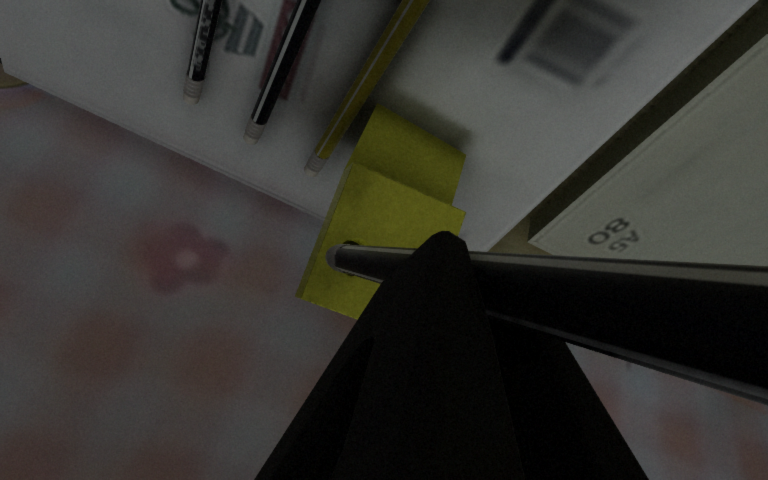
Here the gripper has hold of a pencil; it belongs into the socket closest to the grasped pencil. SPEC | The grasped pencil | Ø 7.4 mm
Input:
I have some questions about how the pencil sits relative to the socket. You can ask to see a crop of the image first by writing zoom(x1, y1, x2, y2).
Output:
zoom(260, 180, 420, 340)
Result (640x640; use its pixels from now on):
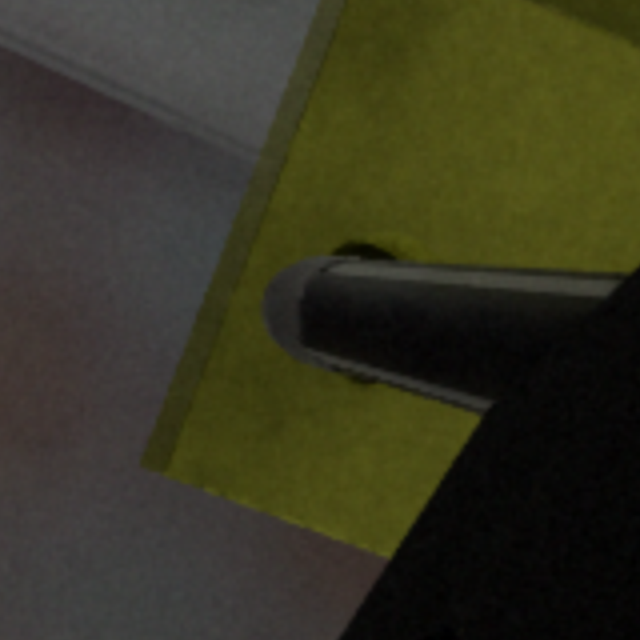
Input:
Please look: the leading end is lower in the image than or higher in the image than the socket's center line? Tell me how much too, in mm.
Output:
0 mm
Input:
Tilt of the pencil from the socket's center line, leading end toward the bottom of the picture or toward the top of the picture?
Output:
Up
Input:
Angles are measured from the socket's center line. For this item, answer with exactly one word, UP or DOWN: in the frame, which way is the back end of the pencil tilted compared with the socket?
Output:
DOWN
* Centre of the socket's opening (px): [385, 310]
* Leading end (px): [306, 307]
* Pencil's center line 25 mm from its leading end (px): [386, 322]
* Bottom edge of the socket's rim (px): [385, 389]
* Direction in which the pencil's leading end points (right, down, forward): [-0.28, 0.00, 0.96]
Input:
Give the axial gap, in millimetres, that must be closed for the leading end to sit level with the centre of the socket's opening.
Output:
Hard to tell from nearly end-on: roughly 0 to 15 mm. A look from the side would settle it.
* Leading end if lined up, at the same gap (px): [424, 306]
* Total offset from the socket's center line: 8 mm
